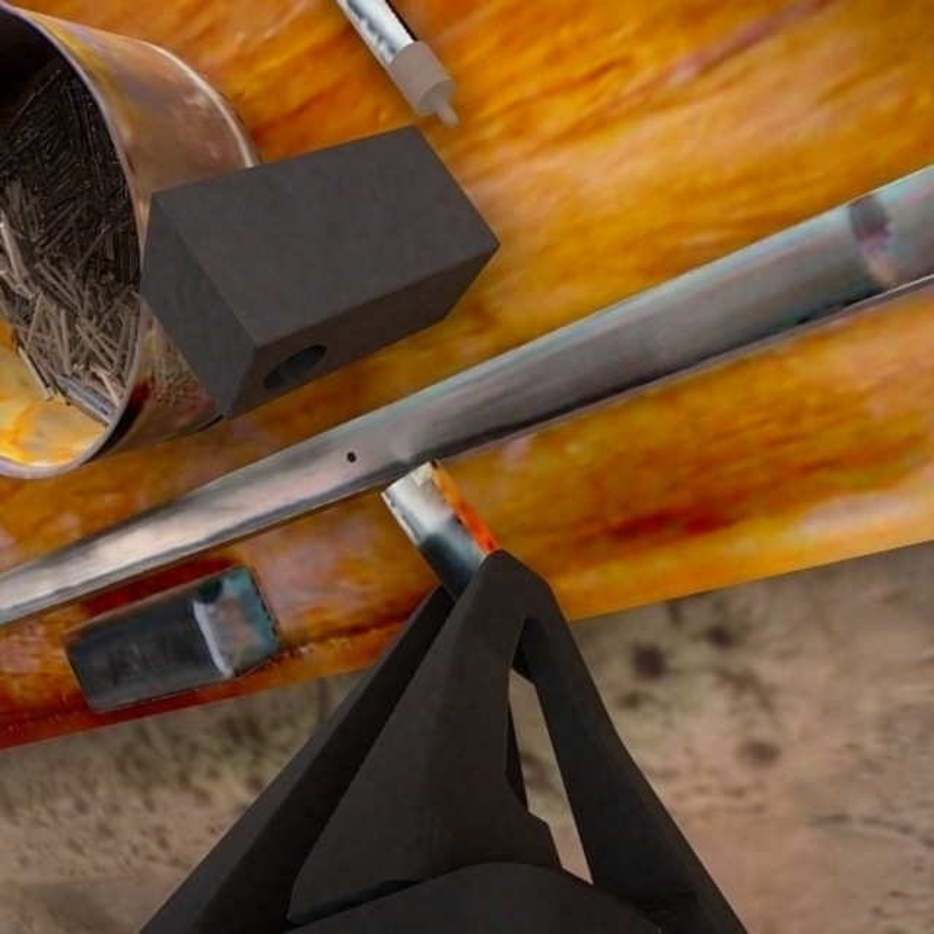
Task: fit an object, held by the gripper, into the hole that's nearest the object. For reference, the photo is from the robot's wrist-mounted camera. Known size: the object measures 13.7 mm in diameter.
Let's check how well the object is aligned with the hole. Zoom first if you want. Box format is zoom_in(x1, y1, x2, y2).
zoom_in(170, 190, 590, 610)
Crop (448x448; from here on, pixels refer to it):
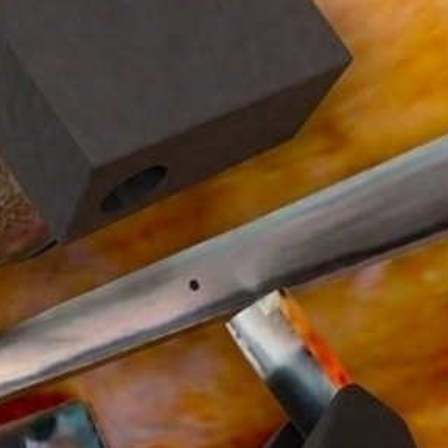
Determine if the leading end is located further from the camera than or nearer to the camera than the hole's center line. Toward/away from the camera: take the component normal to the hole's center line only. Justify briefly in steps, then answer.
Leading end at (254, 305), hole at (134, 189)
Gap along the axis ≈ 29.5 mm
Pushed straight in, it lands at (165, 176)
Its miss has a component of 7.2 px further from the camera
Scale that way ≈ 1.61 px/mm
Offset = 7.2 / 1.61 = 4.5 mm
Final answer: Further
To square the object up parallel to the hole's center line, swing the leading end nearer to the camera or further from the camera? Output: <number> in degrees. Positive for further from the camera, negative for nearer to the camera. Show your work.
If it were straight, the object would be seen about 84° from end-on
It's seen about 84° from end-on
Its back end leans 84 - 84 = 0°
Final answer: 0
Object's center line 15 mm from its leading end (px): (300, 372)
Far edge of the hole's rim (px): (141, 198)
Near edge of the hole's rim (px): (126, 179)
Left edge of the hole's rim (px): (100, 211)
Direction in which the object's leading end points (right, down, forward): [-0.57, -0.82, 0.08]
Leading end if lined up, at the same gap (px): (225, 322)
